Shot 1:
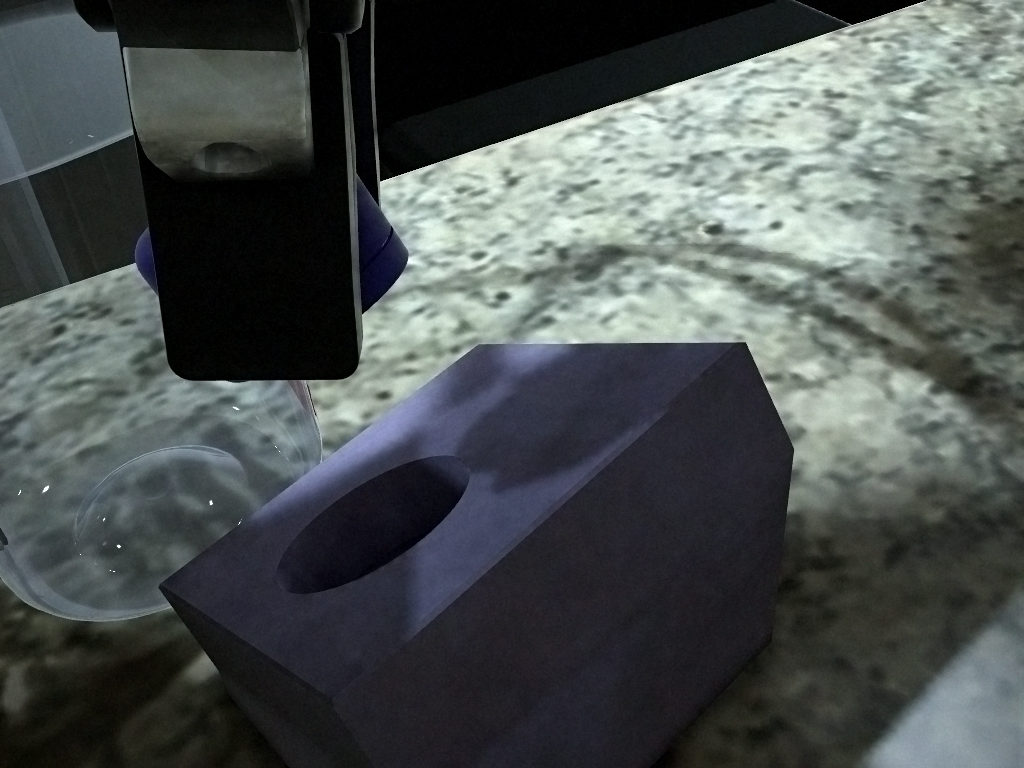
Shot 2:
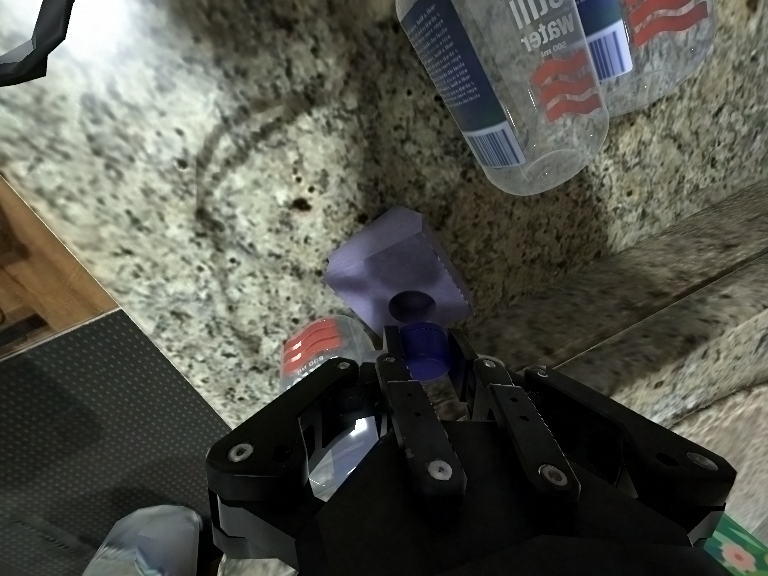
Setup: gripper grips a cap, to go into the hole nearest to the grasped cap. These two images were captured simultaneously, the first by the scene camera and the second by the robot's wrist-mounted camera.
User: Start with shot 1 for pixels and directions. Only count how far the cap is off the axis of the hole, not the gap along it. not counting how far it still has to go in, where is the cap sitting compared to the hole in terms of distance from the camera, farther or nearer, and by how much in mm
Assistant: nearer, 6.9 mm
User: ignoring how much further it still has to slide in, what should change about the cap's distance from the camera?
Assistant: make it farther
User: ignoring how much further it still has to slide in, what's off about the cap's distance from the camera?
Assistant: it's too close
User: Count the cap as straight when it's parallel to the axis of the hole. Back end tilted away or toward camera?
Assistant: toward
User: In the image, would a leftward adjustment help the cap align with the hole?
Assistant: Yes
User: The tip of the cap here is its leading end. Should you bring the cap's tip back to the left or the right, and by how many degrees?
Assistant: The left, 5.0°
